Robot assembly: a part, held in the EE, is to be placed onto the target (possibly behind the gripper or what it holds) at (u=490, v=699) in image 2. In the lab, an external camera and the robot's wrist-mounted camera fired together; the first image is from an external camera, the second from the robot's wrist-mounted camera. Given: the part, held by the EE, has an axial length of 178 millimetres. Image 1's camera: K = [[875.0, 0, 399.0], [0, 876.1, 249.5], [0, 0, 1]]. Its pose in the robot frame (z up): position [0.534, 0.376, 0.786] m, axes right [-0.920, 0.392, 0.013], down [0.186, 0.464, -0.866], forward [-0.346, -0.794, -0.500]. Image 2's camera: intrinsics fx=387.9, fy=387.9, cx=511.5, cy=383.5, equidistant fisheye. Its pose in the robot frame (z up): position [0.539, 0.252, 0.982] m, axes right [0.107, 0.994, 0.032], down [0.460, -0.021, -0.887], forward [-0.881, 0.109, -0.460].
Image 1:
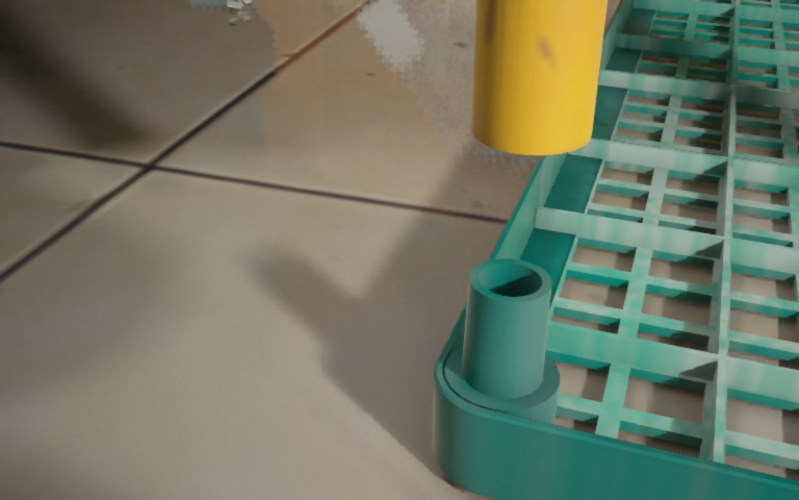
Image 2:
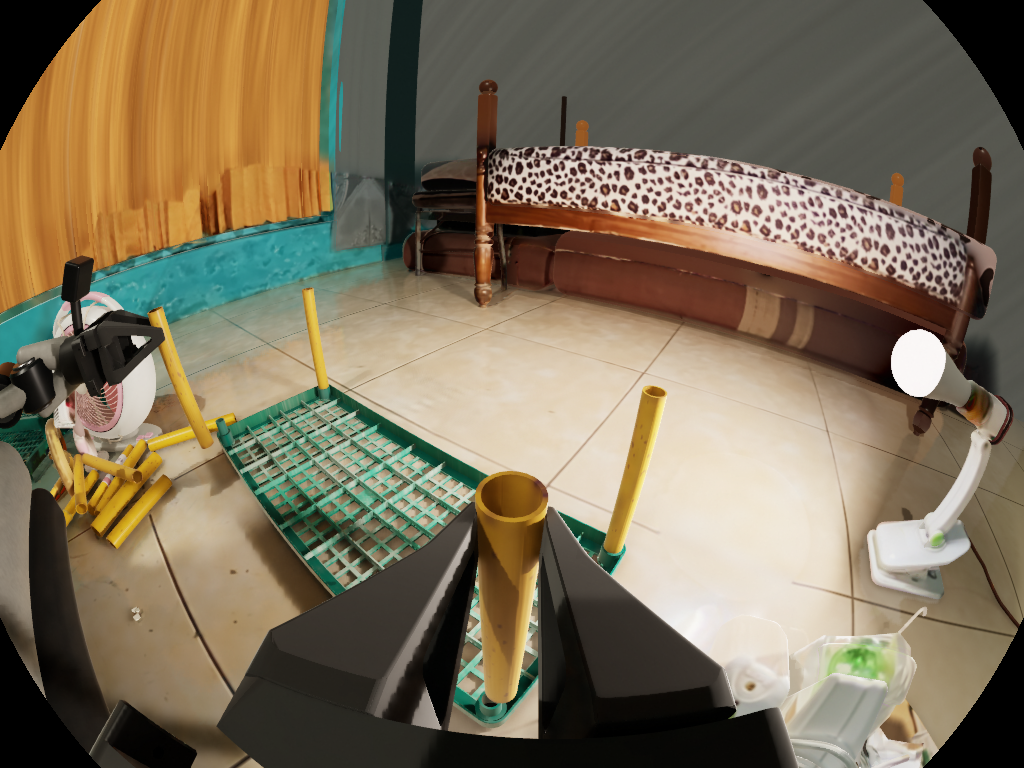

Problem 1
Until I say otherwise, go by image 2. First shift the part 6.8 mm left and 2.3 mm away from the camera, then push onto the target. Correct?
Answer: Yes. It's already straight, so go ahead.
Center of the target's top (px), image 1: (510, 279)
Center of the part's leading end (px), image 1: (530, 130)
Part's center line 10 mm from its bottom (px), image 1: (535, 71)
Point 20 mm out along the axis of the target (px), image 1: (519, 183)
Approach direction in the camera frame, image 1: [-0.01, 0.87, 0.50]
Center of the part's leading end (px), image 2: (500, 689)
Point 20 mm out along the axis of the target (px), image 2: (490, 691)
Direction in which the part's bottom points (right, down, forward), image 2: [-0.04, 0.88, 0.48]
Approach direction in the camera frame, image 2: [-0.03, 0.89, 0.46]
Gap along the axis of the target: 33.0 mm
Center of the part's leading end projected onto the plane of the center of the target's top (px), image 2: (500, 702)
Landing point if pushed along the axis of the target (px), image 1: (514, 300)
